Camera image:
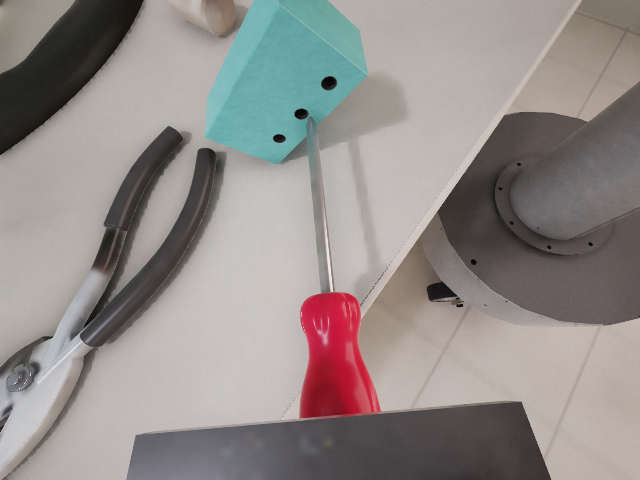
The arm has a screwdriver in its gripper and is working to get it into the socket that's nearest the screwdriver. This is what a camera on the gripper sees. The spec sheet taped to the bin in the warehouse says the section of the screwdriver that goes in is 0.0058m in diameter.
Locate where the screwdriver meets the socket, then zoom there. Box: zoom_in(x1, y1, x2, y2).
zoom_in(240, 80, 340, 180)
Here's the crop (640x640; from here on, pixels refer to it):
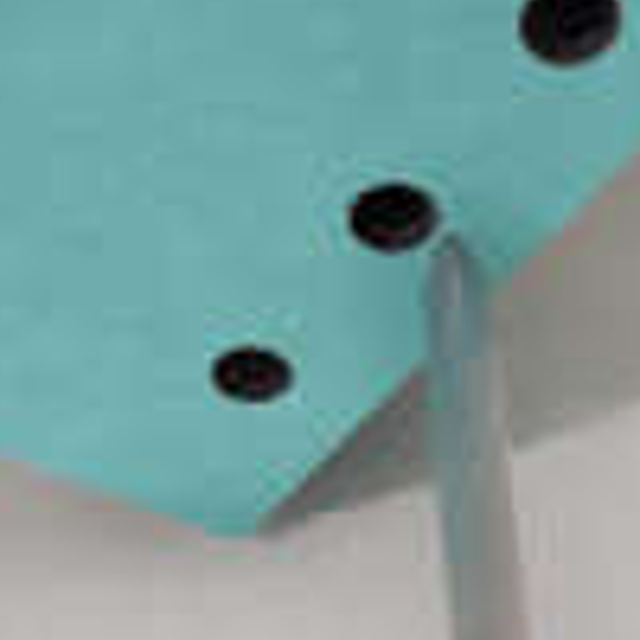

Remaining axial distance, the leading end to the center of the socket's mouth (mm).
2 mm

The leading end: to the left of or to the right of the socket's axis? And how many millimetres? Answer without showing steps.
Right, 4 mm

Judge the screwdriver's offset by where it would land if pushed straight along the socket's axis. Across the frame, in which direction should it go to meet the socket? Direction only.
left

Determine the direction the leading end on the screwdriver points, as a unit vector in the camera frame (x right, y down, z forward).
[-0.09, -0.93, 0.35]

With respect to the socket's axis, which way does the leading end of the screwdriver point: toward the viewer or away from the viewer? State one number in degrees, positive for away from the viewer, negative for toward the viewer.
+1

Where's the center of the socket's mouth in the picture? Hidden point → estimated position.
(393, 218)

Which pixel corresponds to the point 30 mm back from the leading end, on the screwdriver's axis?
(479, 544)

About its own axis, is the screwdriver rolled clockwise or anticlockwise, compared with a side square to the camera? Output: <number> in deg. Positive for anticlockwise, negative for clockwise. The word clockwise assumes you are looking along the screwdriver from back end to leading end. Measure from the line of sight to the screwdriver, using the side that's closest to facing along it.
-27

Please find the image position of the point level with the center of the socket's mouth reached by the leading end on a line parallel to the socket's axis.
(446, 213)

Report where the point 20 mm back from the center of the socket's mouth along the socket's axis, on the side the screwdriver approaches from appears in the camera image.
(409, 420)

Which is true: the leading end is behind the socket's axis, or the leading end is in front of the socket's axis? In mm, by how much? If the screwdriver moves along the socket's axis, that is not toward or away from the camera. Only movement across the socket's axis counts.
0 mm

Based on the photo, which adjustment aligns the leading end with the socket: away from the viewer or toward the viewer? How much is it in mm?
0 mm

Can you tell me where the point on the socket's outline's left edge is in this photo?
(351, 222)

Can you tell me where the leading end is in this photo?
(449, 236)

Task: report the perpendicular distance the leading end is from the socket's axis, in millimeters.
4 mm
